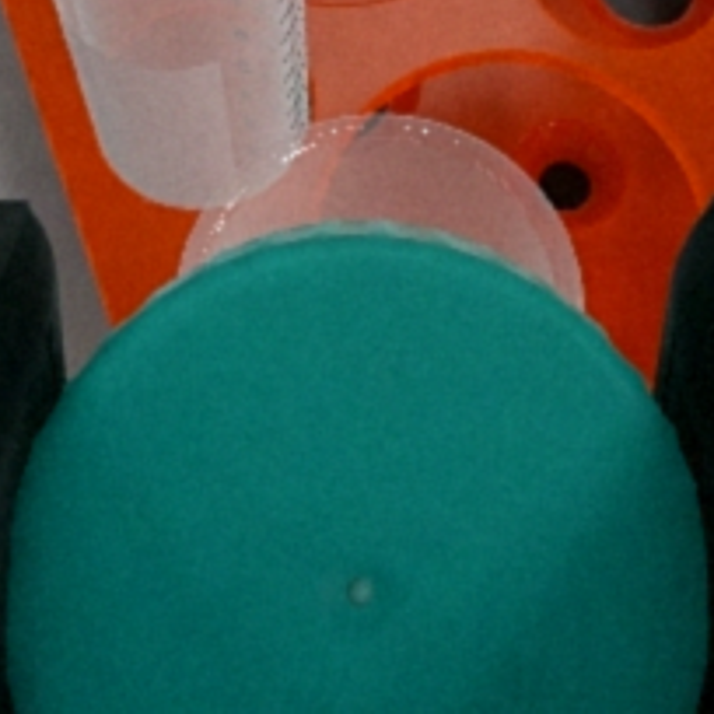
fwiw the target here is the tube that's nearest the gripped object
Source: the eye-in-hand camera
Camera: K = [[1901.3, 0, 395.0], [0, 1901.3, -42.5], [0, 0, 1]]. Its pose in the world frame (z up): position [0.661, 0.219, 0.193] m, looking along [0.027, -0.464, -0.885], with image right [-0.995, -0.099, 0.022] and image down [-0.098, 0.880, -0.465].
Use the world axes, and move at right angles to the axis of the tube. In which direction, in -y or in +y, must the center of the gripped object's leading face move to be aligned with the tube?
-y
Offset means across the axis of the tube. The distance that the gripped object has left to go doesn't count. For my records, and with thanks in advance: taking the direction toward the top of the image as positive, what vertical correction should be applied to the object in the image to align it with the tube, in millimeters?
+11 mm
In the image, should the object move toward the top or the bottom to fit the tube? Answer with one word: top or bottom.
top
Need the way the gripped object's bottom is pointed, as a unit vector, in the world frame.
[0.03, -0.35, -0.94]
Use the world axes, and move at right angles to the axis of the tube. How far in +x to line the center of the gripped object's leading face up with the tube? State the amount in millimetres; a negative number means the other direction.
0
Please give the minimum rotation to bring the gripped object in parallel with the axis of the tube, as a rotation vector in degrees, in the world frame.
[21, 1, 0]
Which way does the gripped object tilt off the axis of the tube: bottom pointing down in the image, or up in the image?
Up
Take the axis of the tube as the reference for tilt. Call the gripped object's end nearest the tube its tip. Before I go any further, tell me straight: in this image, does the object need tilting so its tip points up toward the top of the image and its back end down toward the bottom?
No
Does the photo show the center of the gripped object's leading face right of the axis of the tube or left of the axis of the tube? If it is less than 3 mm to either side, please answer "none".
none
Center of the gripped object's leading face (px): [359, 534]
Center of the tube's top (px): [379, 303]
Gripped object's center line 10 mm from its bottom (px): [356, 595]
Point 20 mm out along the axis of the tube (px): [388, 108]
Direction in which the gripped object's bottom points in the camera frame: [-0.01, 0.12, 0.99]
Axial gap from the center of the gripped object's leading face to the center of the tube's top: 8 mm
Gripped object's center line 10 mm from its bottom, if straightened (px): [361, 467]
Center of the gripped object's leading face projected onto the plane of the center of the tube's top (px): [358, 573]
